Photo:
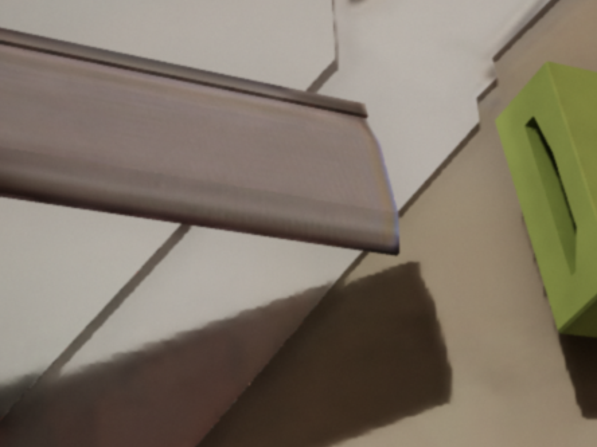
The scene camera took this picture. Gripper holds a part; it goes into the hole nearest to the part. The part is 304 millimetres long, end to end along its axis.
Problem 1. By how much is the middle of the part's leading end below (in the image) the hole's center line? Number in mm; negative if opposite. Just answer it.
2.3

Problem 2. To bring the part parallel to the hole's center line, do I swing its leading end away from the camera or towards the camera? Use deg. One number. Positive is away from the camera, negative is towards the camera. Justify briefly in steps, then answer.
If it were straight, the part would be seen about 60° from end-on
It's seen about 58° from end-on
Its rear end leans 60 - 58 = 2° towards the camera, so its leading end points away from the camera
Answer: -2

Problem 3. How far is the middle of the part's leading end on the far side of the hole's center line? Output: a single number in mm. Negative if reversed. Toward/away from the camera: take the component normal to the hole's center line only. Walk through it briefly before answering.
Leading end at [383, 175], hole at [554, 190]
Gap along the axis ≈ 29.1 mm
Pushed straight in, it lands at [521, 198]
Its miss has a component of 32.0 px away from the camera
Scale that way ≈ 3.28 px/mm
Offset = 32.0 / 3.28 = 9.8 mm
Answer: 9.8

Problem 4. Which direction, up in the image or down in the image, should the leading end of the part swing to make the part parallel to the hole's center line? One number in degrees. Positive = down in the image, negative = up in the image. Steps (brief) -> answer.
Leading end at [383, 175]
50 mm back along its center line: [110, 126]
If it were straight, that would be at [106, 130]
The difference has a component of 4.8 px up in the image
At about 6.5 px/mm, that's 4.8 / 6.5 = 0.7 mm
Its rear end leans asin(0.7 / 50) = 1° that way, so its leading end points down in the image
Answer: -1
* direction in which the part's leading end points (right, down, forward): [0.82, 0.11, 0.56]
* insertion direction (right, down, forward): [0.84, 0.10, 0.54]
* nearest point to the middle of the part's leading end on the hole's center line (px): [414, 167]
